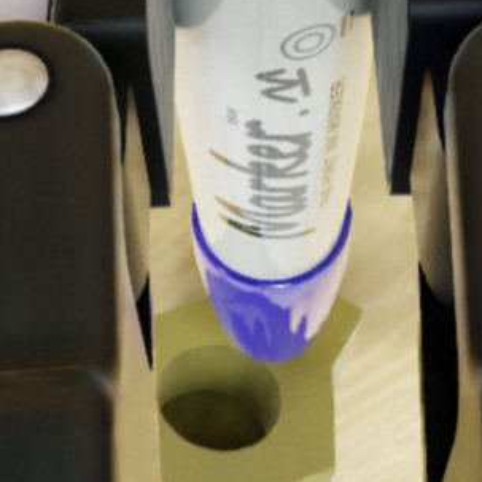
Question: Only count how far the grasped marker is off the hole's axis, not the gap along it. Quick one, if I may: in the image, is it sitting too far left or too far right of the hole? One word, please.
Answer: right

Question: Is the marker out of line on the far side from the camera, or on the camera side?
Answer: On the far side from the camera, 9.5 mm.

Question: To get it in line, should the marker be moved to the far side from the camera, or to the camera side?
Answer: To the camera side, 9.5 mm.

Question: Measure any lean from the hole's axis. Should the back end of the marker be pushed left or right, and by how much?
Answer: Right, 6°

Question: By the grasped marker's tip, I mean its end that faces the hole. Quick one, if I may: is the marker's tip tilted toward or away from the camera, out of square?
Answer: Away
